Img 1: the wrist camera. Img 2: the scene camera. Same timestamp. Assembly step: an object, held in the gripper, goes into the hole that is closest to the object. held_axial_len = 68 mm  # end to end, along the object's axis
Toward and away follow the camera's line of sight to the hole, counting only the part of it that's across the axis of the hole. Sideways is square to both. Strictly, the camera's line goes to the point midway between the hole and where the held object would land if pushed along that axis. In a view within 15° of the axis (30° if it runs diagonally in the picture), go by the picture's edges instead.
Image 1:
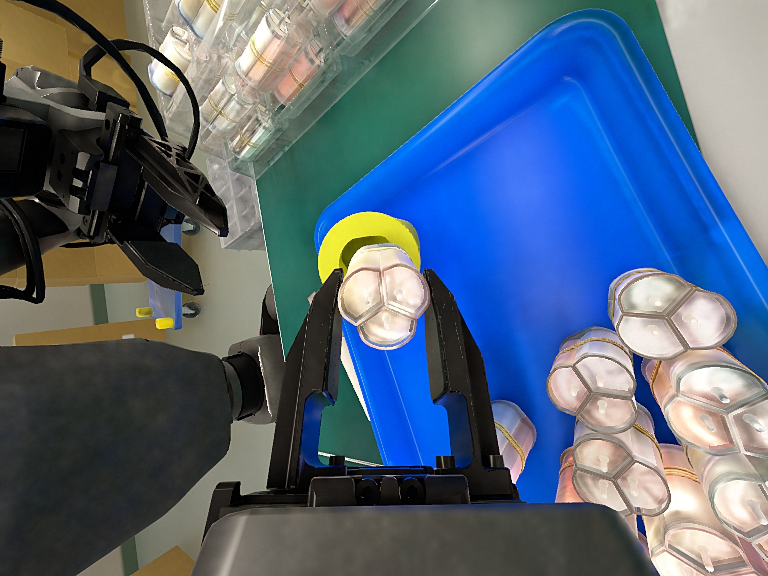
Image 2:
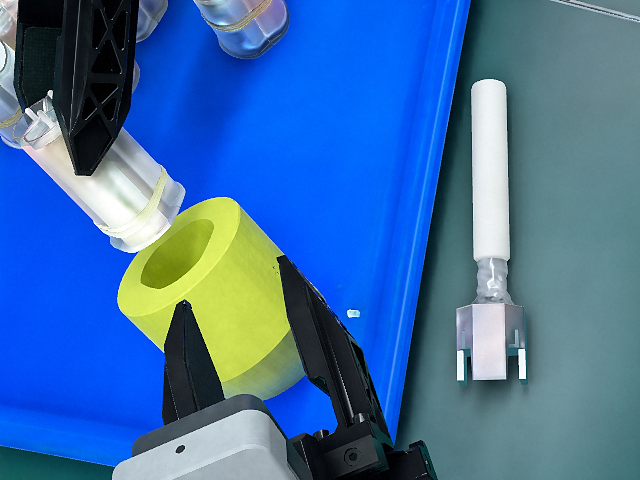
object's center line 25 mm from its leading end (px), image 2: (110, 178)
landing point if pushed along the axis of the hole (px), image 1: (378, 268)
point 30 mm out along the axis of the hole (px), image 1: (373, 273)
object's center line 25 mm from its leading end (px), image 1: (382, 283)

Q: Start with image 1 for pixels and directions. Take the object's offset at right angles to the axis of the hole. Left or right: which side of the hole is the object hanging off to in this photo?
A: right

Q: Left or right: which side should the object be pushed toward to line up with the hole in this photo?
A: left
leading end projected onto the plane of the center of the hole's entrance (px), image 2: (176, 247)
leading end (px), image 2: (149, 218)
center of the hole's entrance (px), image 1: (370, 264)

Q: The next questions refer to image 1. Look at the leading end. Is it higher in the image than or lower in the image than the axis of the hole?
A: lower
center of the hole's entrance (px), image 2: (177, 254)

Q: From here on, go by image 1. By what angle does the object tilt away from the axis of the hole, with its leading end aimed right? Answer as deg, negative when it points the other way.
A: 4

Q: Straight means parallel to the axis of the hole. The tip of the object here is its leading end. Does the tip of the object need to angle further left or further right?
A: Further left
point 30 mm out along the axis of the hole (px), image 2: (129, 205)
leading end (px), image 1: (381, 274)
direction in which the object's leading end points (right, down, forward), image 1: [-0.03, -0.23, 0.97]
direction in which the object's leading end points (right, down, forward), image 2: [0.56, 0.64, 0.52]
